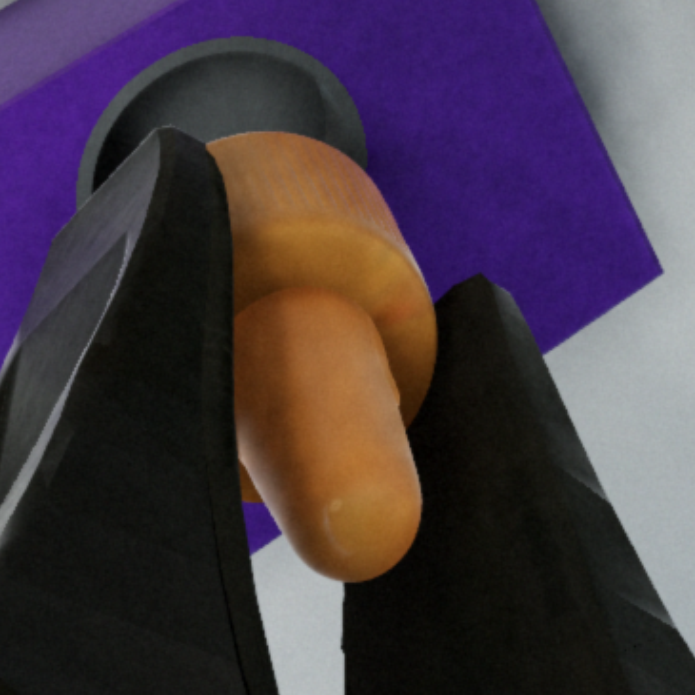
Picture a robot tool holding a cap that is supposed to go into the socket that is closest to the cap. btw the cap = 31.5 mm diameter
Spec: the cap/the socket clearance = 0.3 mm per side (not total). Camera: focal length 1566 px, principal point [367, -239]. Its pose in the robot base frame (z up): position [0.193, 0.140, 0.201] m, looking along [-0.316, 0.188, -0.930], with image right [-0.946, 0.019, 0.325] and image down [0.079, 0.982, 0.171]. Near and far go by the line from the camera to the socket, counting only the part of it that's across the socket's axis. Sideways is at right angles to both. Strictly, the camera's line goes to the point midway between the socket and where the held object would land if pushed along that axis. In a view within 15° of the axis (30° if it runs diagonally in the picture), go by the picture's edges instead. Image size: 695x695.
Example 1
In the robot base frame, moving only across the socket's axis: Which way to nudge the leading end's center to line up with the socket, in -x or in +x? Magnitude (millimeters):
-x, 2 mm

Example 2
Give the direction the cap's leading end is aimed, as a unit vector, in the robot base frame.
[-0.06, 0.00, -1.00]

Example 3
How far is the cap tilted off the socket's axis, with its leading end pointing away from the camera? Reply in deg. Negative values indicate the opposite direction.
+2

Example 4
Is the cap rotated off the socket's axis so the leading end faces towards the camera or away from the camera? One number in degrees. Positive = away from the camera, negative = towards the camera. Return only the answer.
+2

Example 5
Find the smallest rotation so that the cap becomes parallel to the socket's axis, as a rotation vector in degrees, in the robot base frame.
[0, -3, 0]

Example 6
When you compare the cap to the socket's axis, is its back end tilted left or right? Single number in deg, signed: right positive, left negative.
-3

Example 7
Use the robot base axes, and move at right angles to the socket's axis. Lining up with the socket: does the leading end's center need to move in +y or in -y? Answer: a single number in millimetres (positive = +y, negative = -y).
0

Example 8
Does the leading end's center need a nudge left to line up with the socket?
no
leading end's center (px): [251, 267]
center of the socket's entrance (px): [225, 179]
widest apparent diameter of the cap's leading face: 300 px
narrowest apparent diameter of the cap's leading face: 260 px
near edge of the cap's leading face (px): [186, 150]
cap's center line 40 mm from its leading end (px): [348, 497]
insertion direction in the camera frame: [-0.32, -0.17, 0.93]
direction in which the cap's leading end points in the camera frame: [-0.27, -0.17, 0.95]
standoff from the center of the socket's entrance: 21 mm
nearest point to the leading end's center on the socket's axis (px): [272, 261]
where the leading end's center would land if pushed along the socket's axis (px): [207, 184]
